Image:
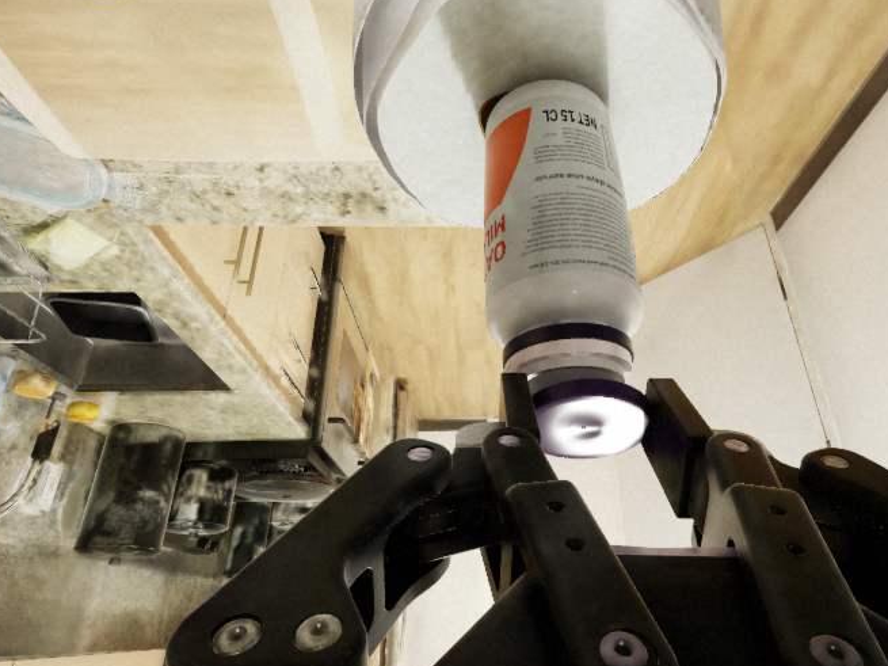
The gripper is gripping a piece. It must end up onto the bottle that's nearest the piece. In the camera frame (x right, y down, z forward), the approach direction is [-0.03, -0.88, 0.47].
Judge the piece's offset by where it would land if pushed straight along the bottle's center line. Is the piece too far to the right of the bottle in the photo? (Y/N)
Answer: Y

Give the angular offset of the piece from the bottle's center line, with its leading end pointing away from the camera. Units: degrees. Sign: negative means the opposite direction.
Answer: +12

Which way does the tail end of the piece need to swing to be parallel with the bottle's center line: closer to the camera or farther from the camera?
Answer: Farther

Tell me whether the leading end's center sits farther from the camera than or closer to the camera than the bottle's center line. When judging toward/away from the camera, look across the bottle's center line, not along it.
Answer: Farther

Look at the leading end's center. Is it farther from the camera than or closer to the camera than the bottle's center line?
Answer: Farther

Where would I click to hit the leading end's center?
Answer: (584, 414)

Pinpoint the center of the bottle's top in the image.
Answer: (570, 387)

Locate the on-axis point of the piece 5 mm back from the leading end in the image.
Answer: (586, 430)

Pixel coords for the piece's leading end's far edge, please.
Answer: (587, 445)

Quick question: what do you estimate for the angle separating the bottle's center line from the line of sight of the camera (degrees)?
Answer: 69 deg

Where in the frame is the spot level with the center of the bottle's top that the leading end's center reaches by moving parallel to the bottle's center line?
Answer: (582, 389)

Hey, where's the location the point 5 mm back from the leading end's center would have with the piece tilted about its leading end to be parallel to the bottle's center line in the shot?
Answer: (586, 431)
